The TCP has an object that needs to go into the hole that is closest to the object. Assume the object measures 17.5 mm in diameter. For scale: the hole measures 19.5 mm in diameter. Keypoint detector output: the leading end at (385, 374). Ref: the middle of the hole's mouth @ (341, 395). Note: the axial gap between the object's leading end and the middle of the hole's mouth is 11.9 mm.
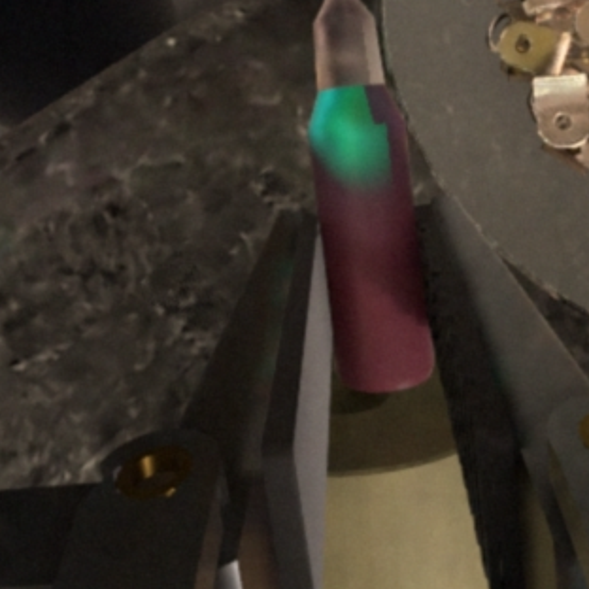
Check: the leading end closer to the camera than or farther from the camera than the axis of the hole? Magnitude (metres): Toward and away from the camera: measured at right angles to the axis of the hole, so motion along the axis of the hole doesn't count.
0.0229 m closer
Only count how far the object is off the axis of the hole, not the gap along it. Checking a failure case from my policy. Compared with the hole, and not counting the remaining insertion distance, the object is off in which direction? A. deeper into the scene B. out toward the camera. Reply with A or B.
B
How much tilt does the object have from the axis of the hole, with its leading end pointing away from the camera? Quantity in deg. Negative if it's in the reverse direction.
-1
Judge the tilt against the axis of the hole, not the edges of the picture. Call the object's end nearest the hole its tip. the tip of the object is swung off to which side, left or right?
right
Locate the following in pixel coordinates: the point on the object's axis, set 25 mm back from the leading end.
(368, 233)
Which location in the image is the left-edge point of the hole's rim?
(294, 397)
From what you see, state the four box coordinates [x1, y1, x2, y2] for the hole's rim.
[294, 378, 388, 414]
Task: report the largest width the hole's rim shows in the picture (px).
94
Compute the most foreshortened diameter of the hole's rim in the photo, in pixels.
36
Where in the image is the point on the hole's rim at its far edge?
(341, 378)
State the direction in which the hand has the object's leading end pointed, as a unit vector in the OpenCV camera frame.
[0.12, 0.99, -0.04]
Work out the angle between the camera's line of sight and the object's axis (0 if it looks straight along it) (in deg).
71
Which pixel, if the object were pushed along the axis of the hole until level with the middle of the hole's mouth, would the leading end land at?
(389, 442)
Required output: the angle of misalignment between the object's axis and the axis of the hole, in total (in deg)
3
